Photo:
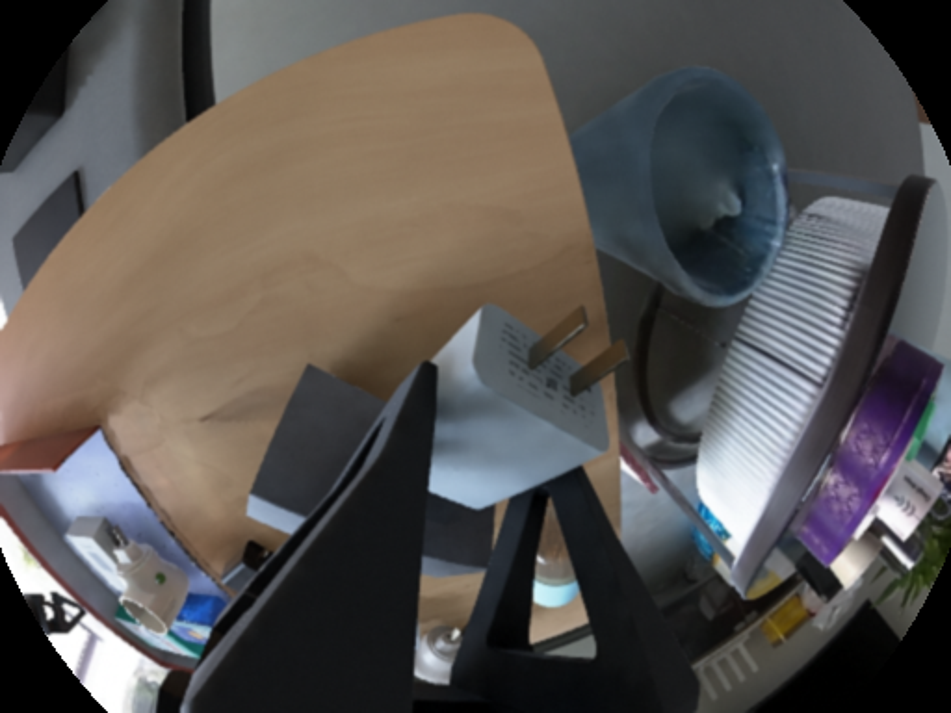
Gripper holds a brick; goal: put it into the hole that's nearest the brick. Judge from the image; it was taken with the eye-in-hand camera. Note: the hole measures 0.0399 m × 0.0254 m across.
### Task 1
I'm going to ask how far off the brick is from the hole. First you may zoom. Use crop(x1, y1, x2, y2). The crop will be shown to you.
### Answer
crop(310, 190, 740, 620)
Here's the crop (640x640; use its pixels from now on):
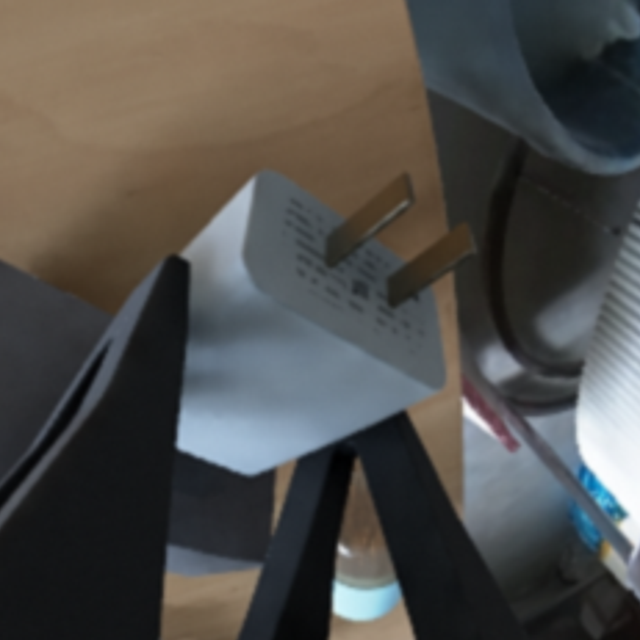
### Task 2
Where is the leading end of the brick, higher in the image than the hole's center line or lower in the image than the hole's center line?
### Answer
higher
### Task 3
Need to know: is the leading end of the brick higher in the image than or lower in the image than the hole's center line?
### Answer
higher
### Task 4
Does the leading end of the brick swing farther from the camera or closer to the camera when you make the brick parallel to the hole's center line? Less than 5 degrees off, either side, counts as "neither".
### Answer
neither
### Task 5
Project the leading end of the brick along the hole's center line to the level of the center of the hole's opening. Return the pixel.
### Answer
[152, 422]
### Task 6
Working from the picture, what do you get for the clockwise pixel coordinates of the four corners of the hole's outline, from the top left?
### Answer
[90, 351], [233, 411], [223, 505], [61, 452]
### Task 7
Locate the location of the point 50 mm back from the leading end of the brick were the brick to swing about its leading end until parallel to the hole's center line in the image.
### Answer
[368, 273]
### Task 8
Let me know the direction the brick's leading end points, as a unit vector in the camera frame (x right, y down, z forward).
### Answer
[-0.58, 0.54, 0.61]
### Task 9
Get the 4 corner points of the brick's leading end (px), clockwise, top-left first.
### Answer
[121, 308], [271, 384], [260, 481], [86, 410]
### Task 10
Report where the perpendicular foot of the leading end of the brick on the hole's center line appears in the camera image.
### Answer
[194, 407]
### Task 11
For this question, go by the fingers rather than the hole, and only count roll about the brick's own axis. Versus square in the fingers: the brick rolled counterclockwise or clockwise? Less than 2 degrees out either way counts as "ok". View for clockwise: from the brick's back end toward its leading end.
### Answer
ok
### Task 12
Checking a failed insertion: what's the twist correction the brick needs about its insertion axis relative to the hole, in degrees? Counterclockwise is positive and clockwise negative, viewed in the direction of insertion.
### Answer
3°
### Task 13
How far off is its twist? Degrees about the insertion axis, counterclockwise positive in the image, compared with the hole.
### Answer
-3
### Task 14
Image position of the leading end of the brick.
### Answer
[190, 397]
